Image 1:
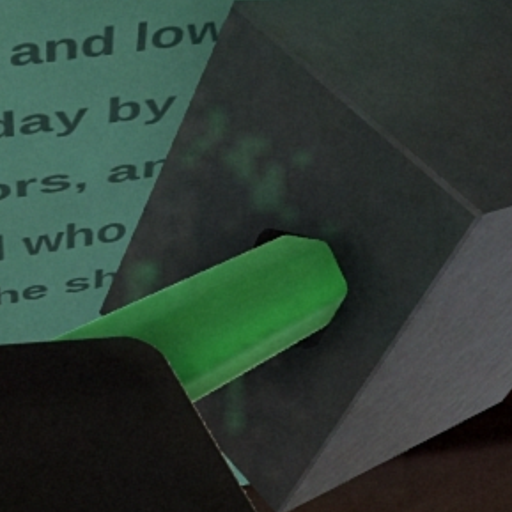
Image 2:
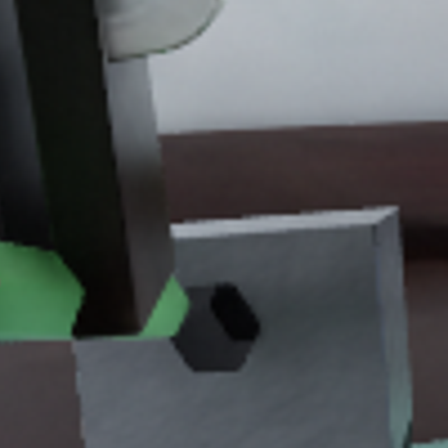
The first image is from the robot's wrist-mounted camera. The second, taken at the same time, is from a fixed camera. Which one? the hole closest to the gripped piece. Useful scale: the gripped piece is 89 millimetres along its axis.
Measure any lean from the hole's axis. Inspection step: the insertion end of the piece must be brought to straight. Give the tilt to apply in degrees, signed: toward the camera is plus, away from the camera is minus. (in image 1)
4°

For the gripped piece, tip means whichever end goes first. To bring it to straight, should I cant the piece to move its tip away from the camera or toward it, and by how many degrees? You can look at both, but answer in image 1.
Tip toward the camera, 4°

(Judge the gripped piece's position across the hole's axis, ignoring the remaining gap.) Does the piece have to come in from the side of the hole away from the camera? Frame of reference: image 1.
No

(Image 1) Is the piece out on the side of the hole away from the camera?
No

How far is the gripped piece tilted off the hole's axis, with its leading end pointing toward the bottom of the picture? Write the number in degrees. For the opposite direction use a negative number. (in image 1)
-6

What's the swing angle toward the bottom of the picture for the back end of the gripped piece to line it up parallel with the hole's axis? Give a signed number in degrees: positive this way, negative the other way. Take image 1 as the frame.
-6
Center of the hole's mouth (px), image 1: (288,288)
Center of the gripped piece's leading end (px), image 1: (305,279)
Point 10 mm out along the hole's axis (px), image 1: (218,310)
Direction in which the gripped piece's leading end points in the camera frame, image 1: [0.62, -0.32, 0.71]
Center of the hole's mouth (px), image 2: (213,328)
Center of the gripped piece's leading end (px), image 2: (155,306)
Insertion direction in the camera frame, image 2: [0.16, -0.23, 0.96]
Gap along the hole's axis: 6 mm
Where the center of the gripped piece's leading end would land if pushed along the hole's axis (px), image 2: (164,301)
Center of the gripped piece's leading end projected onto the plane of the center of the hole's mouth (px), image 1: (343,268)

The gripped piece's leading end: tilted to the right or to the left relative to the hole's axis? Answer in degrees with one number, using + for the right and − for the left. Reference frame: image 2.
0

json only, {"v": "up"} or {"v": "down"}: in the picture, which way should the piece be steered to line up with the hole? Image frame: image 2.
{"v": "down"}
